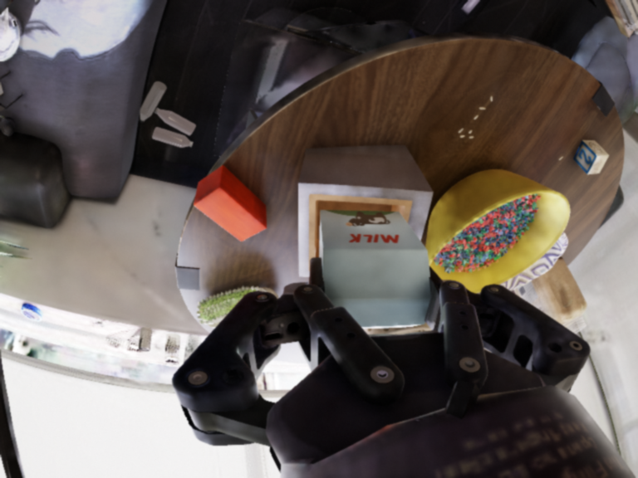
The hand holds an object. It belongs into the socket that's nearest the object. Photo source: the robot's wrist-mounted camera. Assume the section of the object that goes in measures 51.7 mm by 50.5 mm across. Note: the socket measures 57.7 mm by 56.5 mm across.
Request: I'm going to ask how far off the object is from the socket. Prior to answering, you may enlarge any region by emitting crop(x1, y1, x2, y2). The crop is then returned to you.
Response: crop(180, 140, 430, 390)
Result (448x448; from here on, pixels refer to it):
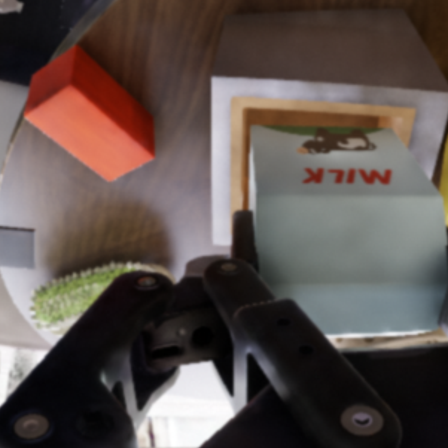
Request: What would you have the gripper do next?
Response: Swing the object's back end 5 deg left and 10 deg farther from the camera, pivoting on its leading end. Then push it straight in.
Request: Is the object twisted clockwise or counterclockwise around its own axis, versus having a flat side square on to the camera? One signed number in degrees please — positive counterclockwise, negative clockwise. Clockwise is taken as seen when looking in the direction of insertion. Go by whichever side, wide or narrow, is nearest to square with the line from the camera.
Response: -19
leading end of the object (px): (318, 189)
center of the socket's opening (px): (316, 176)
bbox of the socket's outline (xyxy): [239, 107, 404, 234]
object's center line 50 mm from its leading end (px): (340, 267)
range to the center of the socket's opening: 20.6 cm
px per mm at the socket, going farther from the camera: 2.1
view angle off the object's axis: 28 deg
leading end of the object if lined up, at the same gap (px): (317, 187)
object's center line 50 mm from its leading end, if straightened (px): (326, 291)
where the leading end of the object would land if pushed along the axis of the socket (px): (317, 178)
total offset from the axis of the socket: 0.10 cm
